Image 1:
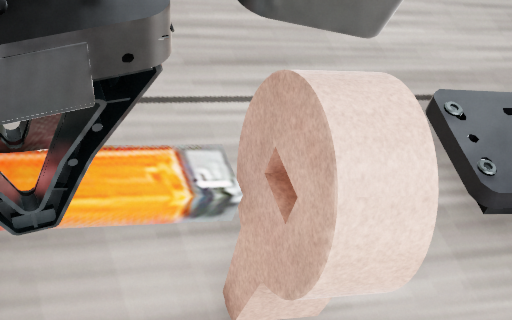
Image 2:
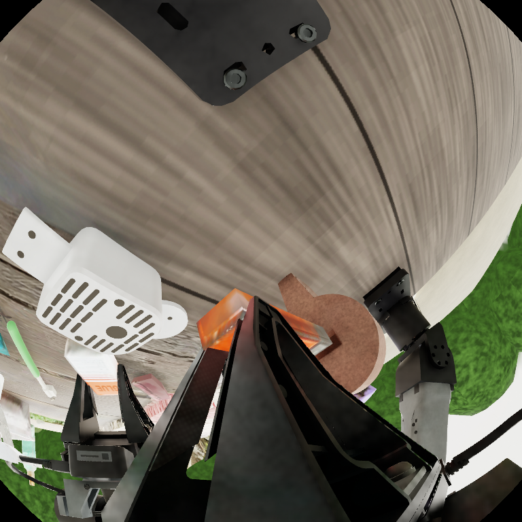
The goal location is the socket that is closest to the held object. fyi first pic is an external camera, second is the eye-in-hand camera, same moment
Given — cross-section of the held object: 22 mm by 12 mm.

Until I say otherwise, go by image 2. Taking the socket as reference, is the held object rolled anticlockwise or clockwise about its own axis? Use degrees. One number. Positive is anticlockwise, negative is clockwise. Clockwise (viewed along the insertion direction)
0
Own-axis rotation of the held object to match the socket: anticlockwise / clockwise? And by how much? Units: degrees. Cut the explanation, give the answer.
0 degrees
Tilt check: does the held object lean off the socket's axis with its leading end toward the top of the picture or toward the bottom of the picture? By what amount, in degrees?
Up, 1 degree
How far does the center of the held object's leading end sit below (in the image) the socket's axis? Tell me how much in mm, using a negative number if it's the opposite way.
+1.7
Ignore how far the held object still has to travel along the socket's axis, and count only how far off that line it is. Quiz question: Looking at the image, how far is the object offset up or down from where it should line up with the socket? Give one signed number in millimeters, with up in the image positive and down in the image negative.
-1.7 mm
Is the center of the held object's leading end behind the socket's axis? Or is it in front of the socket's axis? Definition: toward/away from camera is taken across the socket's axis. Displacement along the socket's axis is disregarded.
In front
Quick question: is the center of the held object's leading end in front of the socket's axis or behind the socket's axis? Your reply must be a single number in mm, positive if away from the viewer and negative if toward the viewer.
-1.6
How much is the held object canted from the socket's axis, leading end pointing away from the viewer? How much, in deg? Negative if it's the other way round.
0
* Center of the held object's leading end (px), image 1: (227, 182)
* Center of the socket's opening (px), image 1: (280, 184)
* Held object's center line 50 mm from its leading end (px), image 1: (71, 186)
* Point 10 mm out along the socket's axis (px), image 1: (252, 185)
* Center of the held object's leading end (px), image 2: (313, 345)
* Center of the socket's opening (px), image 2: (323, 346)
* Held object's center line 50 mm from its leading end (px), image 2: (264, 333)
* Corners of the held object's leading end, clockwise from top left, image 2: (295, 347), (323, 327), (332, 343), (303, 363)
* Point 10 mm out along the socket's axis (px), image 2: (318, 344)
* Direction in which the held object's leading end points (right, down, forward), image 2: [0.60, 0.40, 0.70]
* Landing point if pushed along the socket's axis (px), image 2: (325, 349)
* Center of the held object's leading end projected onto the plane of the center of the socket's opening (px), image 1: (282, 180)
